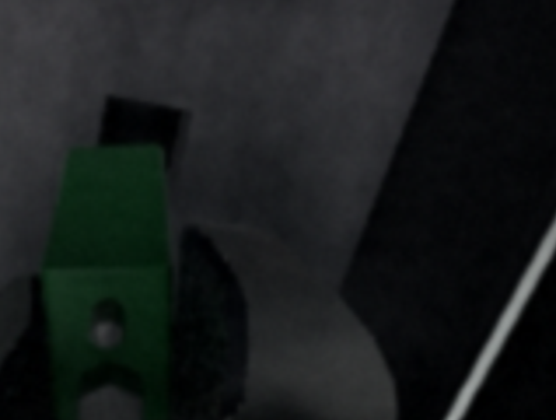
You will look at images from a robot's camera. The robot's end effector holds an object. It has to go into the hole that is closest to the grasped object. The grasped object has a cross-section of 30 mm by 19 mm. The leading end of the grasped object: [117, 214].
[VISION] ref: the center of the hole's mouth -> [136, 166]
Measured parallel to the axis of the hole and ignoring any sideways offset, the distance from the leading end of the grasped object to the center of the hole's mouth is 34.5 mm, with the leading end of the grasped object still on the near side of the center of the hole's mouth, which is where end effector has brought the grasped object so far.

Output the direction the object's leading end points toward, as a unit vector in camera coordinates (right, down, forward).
[0.03, -0.54, 0.84]

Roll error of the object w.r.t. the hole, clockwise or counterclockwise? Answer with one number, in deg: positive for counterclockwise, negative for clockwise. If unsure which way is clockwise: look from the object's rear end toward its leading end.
12

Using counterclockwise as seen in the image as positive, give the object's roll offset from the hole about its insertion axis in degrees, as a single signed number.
12

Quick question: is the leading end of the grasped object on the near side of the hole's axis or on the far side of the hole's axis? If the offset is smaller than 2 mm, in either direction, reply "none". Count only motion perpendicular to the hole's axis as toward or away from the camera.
Near side

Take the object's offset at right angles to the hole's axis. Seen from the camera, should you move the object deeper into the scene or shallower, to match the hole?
Deeper

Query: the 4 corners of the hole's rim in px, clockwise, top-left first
[105, 93], [194, 110], [165, 232], [84, 217]

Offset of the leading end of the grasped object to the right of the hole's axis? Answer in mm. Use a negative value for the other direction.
-3.9

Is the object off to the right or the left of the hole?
It's off to the left.

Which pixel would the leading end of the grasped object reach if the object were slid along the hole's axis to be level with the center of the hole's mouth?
[121, 155]

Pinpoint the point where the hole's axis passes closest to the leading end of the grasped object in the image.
[135, 226]
